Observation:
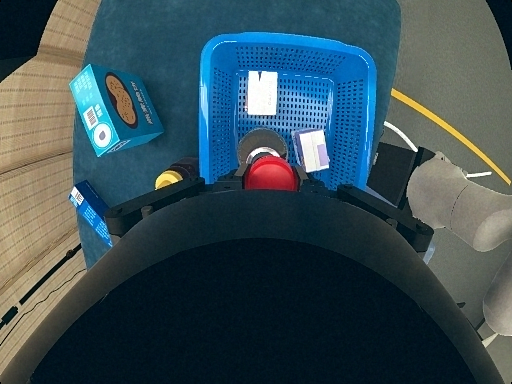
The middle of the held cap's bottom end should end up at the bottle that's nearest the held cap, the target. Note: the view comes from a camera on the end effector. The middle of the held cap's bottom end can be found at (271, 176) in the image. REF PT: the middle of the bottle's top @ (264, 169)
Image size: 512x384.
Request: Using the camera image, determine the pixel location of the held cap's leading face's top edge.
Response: (271, 155)
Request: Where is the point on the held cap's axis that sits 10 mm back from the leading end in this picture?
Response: (271, 181)
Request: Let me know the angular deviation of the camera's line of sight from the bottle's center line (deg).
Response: 13
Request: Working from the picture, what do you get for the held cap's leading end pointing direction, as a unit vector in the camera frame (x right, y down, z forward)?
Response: [0.07, -0.35, 0.94]
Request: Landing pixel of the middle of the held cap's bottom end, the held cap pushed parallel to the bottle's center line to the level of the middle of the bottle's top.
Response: (269, 167)
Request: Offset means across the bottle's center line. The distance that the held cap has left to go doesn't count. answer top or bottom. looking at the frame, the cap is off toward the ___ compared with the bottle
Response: top
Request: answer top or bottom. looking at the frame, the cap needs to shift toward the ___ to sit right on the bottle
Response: bottom
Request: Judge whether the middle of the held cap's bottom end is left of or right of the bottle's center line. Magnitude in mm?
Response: 3.6 mm right
